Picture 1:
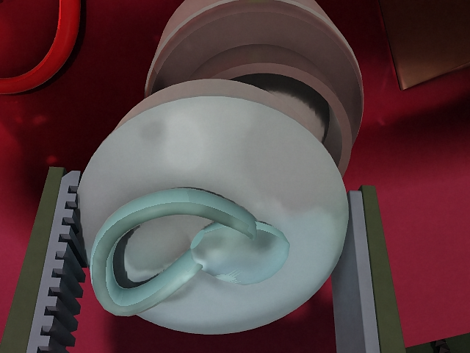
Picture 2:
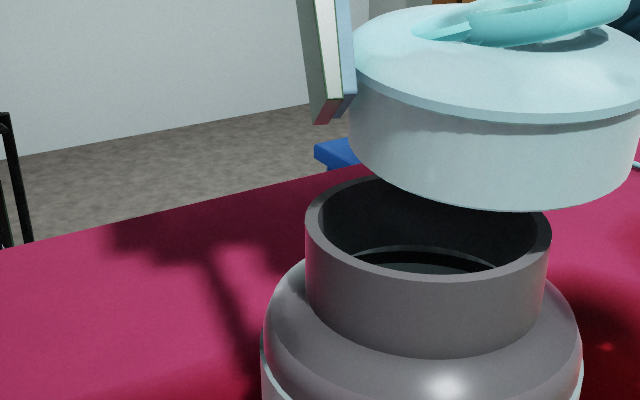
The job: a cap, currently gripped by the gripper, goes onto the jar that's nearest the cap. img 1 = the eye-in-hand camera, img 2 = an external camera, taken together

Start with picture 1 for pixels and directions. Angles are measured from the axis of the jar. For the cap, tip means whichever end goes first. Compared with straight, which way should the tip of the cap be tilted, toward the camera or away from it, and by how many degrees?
Toward the camera, 5°

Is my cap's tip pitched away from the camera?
Yes.

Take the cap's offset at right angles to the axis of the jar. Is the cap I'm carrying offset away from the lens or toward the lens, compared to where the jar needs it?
It's offset away from the lens.

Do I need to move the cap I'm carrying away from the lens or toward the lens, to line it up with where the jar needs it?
I need to move it toward the lens.

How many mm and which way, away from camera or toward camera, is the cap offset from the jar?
2 mm away from the camera.

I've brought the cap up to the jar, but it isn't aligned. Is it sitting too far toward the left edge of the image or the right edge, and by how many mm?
The left edge, 15 mm

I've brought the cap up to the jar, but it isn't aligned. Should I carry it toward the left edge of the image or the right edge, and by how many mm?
The right edge, 15 mm
